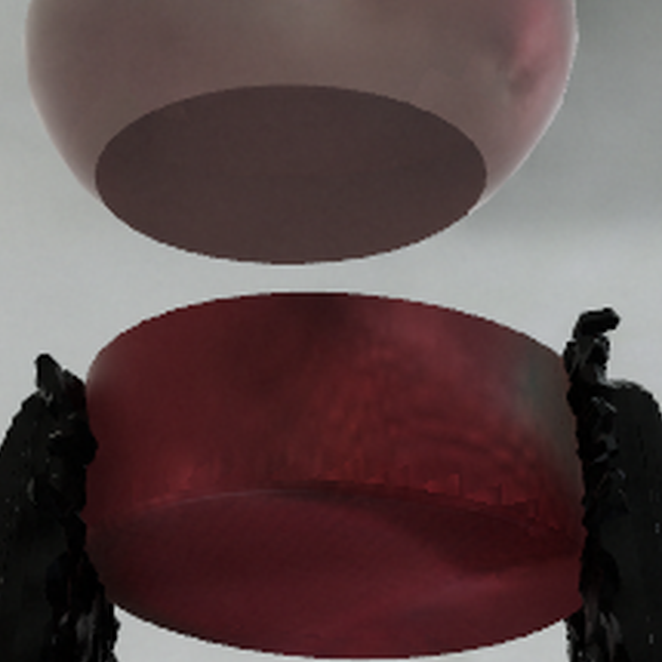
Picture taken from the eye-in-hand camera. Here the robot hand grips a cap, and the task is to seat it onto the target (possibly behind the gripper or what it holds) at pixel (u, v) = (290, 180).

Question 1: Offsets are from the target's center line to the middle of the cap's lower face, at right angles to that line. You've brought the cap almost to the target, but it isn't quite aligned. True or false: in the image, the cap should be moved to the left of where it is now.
True

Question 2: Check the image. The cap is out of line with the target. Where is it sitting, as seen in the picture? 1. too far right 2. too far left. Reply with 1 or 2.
1

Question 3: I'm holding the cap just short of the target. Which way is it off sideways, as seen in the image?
Right.

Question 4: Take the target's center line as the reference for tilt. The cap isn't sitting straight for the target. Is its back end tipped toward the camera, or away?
Away

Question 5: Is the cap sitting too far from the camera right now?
Yes
